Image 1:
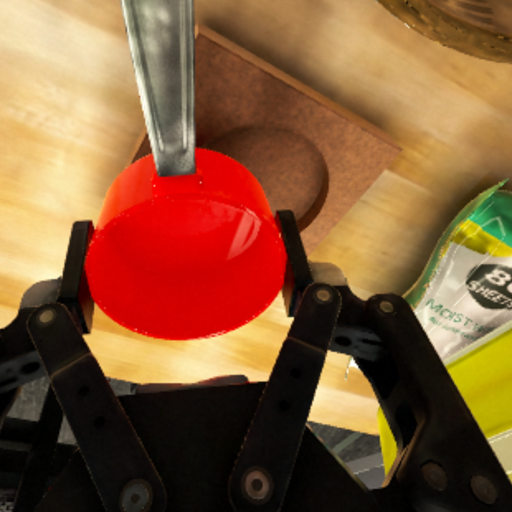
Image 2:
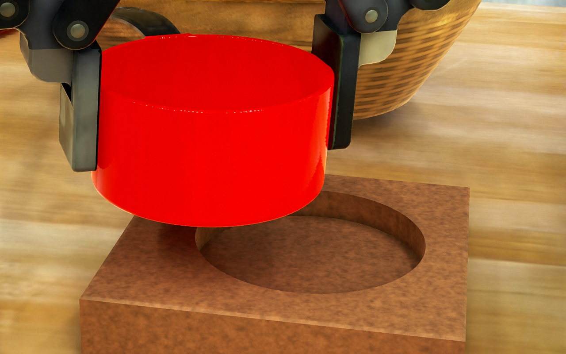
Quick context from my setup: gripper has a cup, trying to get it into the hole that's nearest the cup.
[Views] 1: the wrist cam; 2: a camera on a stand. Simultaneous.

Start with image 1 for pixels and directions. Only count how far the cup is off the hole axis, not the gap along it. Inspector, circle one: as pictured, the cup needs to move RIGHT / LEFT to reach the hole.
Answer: Right
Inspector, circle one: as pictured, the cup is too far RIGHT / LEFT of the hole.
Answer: Left
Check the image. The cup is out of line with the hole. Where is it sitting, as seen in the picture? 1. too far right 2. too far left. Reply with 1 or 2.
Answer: 2
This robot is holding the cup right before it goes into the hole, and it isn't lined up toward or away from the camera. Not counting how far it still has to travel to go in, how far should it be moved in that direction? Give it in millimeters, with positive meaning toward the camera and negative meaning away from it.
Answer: -7.3 mm
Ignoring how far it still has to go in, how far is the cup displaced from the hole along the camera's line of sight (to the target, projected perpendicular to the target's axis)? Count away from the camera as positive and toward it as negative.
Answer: -7.3 mm
